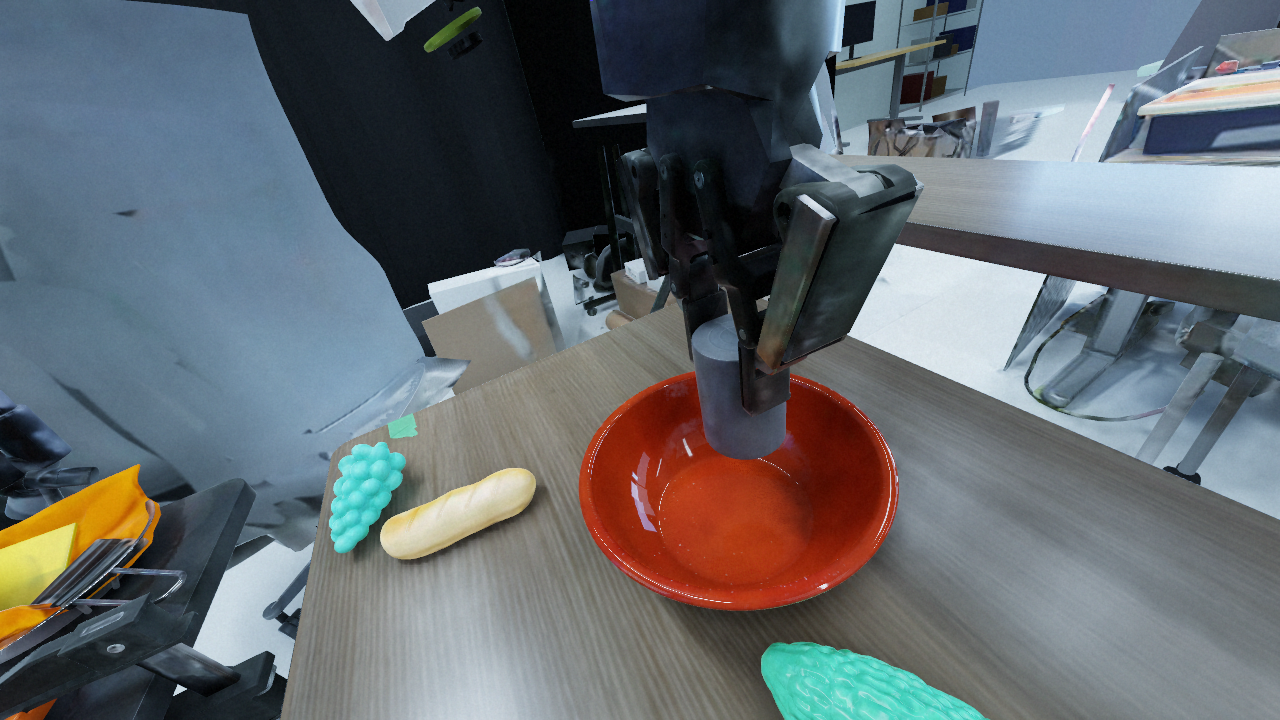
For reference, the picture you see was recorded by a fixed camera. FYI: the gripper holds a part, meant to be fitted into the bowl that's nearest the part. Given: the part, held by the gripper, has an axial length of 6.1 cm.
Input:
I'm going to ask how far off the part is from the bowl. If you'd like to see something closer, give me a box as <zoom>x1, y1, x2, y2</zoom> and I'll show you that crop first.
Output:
<zoom>420, 190, 950, 720</zoom>
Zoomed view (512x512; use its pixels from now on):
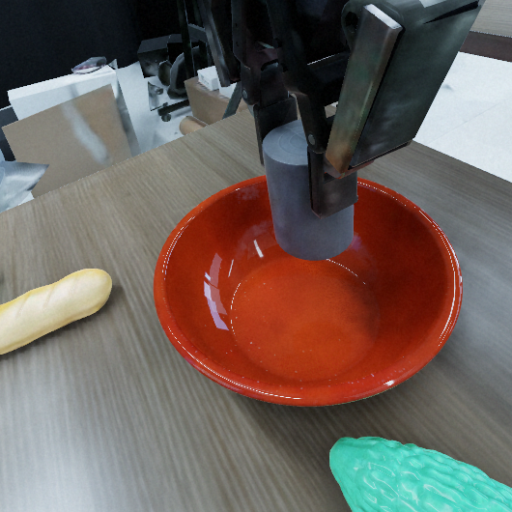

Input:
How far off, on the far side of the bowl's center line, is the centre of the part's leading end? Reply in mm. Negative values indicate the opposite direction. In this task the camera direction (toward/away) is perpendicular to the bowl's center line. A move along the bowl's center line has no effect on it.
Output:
9.4

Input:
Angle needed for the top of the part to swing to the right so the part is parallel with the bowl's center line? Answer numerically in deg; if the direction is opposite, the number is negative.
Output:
-1

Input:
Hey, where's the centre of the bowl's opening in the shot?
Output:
(294, 252)

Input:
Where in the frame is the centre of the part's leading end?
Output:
(313, 232)

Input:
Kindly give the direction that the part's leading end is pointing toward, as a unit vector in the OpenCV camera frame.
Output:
[0.18, 0.83, 0.53]

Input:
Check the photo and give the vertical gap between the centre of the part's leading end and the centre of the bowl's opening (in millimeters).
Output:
4.9

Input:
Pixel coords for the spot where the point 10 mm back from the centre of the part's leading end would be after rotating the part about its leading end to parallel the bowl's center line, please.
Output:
(312, 219)

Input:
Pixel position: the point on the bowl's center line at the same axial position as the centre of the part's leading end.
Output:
(293, 245)

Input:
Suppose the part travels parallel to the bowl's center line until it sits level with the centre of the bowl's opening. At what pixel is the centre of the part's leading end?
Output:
(314, 238)
